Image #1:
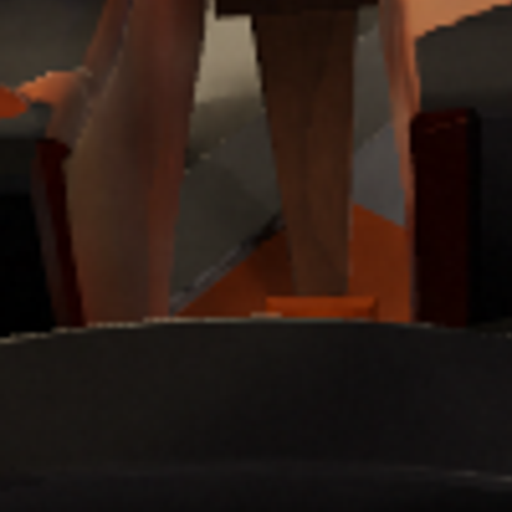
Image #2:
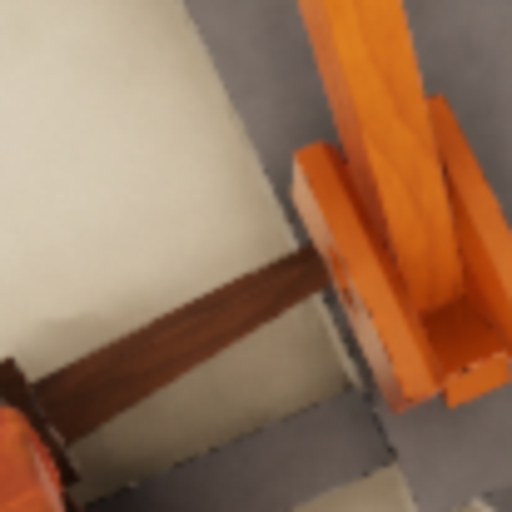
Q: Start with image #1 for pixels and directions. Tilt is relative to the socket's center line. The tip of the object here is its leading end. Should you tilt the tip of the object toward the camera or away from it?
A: toward

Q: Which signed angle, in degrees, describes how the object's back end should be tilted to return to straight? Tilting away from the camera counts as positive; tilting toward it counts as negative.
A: +7°

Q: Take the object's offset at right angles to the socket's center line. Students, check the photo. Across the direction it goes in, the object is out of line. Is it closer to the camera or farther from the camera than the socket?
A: Farther

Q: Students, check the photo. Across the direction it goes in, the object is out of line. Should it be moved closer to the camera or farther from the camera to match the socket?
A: Closer

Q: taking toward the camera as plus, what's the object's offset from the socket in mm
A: -4.1 mm
